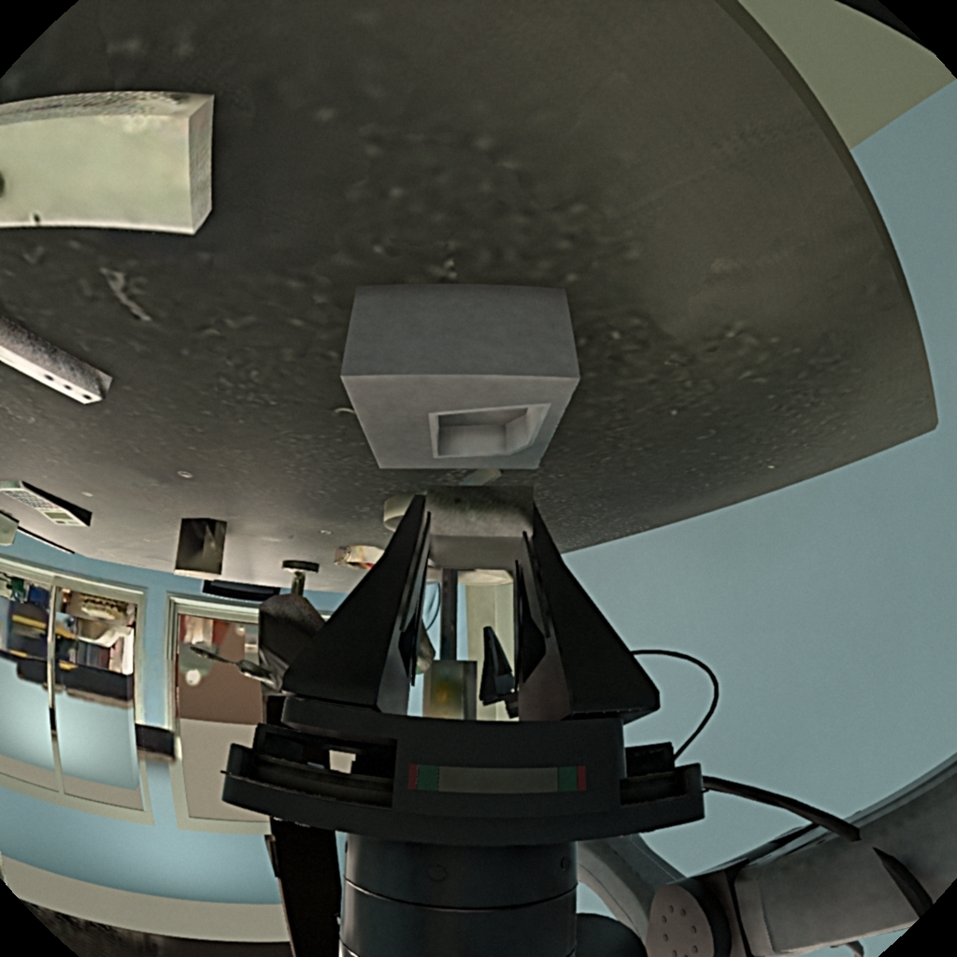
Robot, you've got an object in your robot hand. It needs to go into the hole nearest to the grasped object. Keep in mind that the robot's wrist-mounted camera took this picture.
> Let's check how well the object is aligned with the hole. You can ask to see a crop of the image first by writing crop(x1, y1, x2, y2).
crop(380, 340, 610, 570)
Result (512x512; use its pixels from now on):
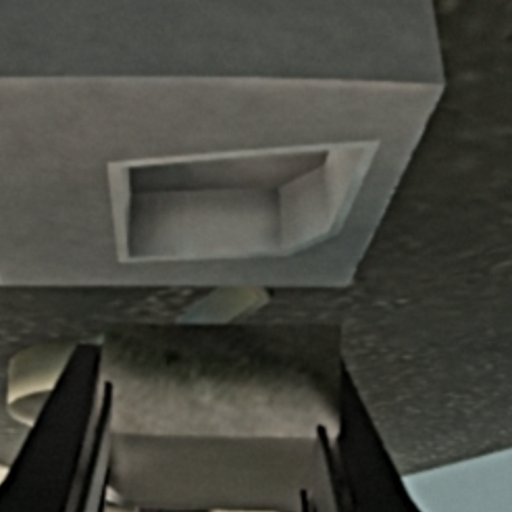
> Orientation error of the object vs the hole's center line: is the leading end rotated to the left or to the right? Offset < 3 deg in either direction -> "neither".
right
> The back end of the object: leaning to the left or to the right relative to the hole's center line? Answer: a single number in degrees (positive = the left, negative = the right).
4.2
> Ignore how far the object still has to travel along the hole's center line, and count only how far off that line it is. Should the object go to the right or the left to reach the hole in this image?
The right
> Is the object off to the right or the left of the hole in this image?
The left
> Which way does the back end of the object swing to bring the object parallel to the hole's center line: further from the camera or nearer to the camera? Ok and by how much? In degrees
1.4 deg further
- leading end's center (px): (215, 359)
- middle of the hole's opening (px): (233, 208)
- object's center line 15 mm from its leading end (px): (209, 453)
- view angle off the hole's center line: 64.6 deg
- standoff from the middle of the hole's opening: 25.9 mm
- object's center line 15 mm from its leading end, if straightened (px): (216, 454)
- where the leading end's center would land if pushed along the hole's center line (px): (212, 208)
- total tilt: 4.4 deg
